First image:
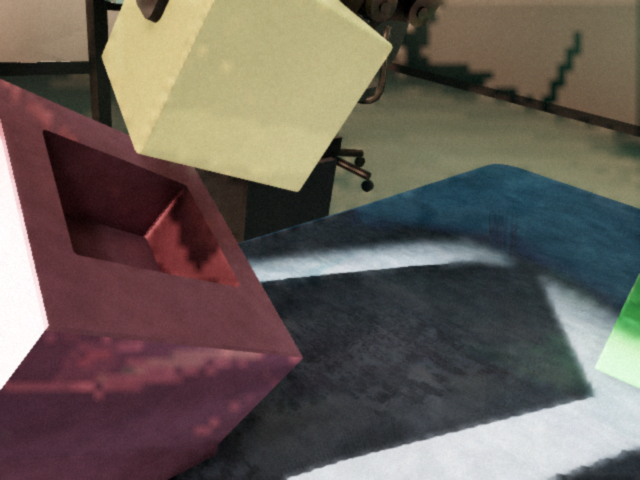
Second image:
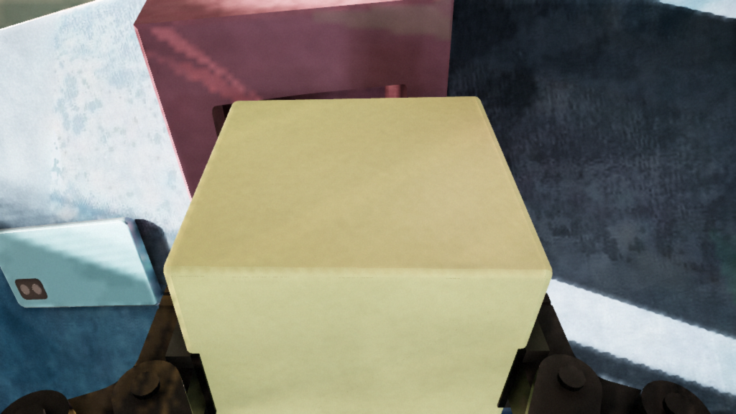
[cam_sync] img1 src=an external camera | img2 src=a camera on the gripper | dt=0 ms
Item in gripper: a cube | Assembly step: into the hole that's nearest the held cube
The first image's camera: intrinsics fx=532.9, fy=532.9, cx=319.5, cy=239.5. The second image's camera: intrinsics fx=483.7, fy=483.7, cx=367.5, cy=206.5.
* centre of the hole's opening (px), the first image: [143, 211]
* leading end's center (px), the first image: [199, 127]
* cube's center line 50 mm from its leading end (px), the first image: [257, 18]
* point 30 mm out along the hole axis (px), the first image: [184, 155]
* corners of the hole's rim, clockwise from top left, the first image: [35, 125], [185, 184], [243, 291], [74, 253]
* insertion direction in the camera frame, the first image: [-0.64, 0.71, 0.29]
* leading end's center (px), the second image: [353, 196]
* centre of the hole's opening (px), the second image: [318, 177]
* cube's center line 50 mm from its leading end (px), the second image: [357, 315]
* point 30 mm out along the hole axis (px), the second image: [328, 223]
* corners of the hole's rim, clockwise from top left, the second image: [204, 105], [407, 82], [404, 231], [243, 257]
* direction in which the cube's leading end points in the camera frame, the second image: [-0.04, -0.62, 0.79]
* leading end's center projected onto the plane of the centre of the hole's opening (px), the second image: [336, 141]
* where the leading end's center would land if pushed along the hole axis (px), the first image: [149, 193]
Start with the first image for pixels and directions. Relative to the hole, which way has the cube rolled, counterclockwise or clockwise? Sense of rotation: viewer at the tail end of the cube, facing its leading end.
clockwise
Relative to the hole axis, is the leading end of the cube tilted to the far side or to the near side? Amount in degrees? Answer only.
far side, 6°
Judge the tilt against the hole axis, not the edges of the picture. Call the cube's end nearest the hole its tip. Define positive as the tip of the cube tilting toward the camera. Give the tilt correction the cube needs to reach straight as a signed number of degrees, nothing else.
6
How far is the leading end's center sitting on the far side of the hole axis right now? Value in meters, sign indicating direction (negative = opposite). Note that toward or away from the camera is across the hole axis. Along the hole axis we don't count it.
0.0181
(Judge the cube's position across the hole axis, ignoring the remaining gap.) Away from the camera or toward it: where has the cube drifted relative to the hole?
Away from it
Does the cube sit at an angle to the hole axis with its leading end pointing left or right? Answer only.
right
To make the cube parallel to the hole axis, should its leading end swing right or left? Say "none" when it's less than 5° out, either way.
left
